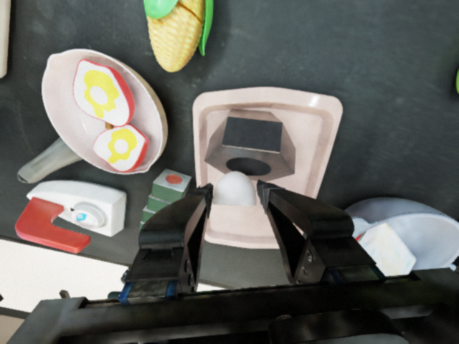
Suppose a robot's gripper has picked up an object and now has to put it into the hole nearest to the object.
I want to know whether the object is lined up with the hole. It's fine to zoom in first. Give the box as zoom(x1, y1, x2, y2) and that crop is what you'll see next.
zoom(170, 110, 310, 250)
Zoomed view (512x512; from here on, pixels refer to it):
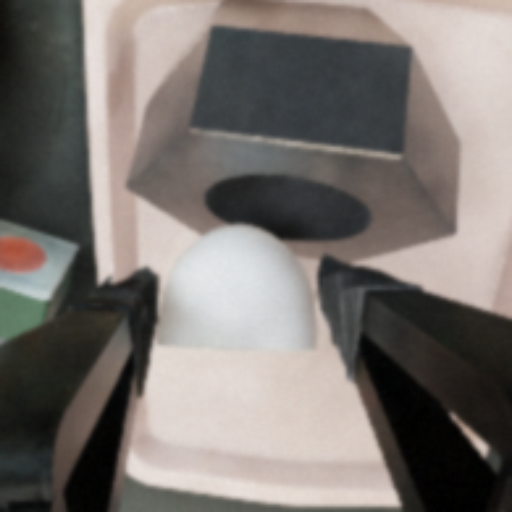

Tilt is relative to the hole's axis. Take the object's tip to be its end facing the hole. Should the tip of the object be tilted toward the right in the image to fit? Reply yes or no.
yes

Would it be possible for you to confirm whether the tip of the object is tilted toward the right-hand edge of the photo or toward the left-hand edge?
It is tilted toward the left-hand edge.

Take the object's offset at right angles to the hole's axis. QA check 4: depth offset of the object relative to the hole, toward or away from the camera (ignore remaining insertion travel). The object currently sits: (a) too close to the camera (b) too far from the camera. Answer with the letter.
b

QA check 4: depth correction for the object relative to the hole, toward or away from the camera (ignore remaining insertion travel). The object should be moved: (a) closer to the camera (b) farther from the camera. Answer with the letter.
a

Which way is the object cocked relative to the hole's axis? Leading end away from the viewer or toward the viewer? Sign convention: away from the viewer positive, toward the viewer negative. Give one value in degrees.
-9

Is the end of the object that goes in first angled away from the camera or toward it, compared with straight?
toward
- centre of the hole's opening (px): (285,212)
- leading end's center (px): (239,225)
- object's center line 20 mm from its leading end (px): (237,305)
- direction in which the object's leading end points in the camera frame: [0.03, -0.98, 0.18]
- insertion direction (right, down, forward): [0.18, -0.93, 0.33]
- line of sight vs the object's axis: 80 deg
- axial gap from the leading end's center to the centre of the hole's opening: 4.1 mm
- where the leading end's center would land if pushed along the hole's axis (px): (242,210)
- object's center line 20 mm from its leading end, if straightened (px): (225,302)
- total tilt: 12 deg
